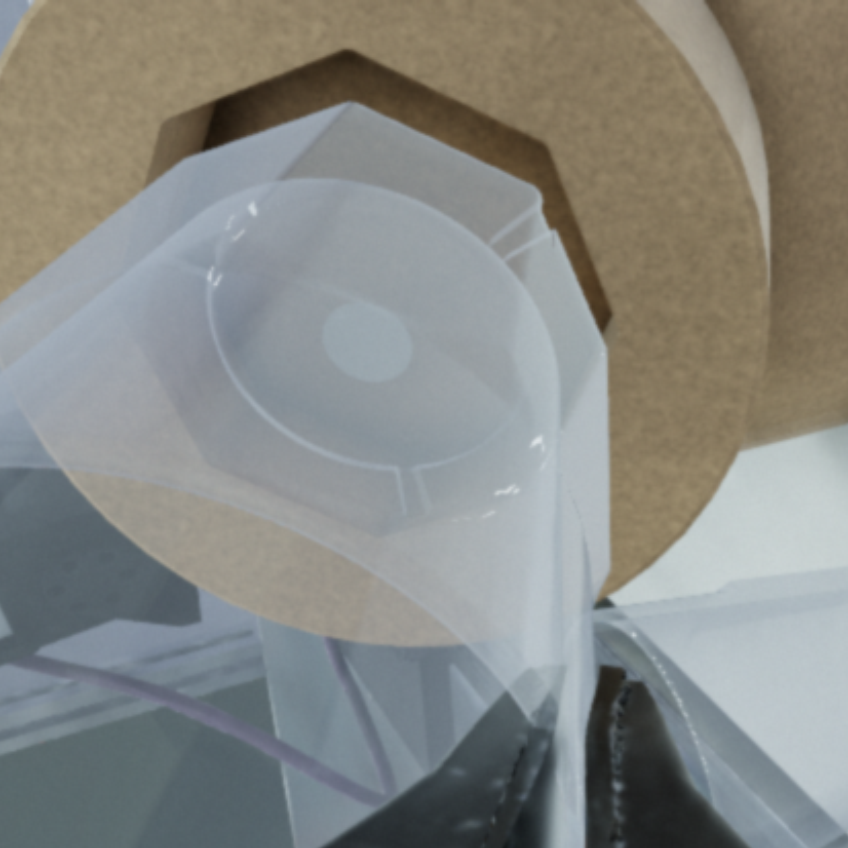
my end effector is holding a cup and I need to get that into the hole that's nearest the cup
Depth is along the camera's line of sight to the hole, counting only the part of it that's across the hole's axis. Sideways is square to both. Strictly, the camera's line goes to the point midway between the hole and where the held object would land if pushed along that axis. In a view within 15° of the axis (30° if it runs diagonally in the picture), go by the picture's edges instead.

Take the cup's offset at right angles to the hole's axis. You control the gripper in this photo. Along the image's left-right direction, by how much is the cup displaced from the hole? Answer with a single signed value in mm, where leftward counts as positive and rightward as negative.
-2 mm
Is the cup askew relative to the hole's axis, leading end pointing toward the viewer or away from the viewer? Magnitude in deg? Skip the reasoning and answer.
8° toward
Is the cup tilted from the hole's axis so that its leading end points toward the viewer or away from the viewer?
toward
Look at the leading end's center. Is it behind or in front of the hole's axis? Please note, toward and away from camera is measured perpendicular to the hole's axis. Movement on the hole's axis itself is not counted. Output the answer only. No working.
in front
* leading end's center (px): (373, 329)
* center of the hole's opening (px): (364, 316)
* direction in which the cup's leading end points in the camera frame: [0.11, -0.65, 0.75]
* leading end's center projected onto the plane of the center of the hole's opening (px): (386, 306)
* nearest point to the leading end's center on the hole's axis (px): (350, 339)
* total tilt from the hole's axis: 9°
